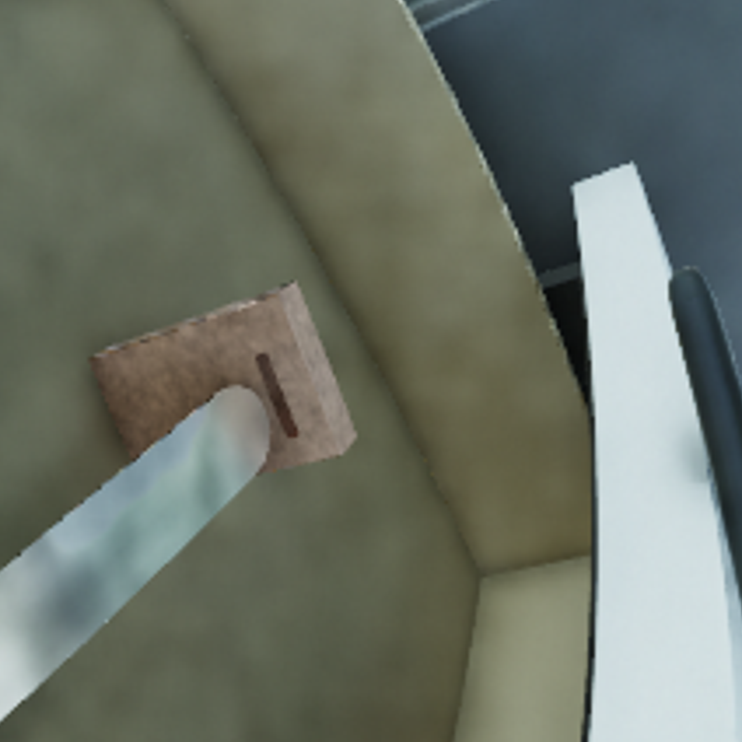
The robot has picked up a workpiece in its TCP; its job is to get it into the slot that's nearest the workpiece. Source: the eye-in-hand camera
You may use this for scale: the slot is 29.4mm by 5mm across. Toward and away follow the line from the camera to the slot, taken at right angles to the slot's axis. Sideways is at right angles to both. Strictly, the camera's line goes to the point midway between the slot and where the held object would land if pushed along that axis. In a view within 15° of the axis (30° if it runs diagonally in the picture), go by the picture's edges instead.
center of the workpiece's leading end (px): [263, 408]
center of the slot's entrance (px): [276, 396]
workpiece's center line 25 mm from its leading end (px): [225, 444]
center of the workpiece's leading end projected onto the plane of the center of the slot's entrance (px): [265, 407]
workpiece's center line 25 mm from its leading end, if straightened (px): [229, 439]

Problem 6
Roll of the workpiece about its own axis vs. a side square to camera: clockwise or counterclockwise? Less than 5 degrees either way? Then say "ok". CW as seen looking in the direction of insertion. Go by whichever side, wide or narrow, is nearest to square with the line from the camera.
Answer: clockwise

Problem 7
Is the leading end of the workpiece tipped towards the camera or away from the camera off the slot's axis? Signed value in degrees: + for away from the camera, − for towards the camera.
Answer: -6

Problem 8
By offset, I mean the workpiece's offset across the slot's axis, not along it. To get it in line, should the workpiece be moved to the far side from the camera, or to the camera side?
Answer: To the camera side, 6.0 mm.

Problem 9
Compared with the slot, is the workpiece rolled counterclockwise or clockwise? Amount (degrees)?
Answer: 0 degrees

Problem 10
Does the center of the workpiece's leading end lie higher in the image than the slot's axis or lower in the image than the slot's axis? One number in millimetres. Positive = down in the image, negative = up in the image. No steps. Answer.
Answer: 0.0
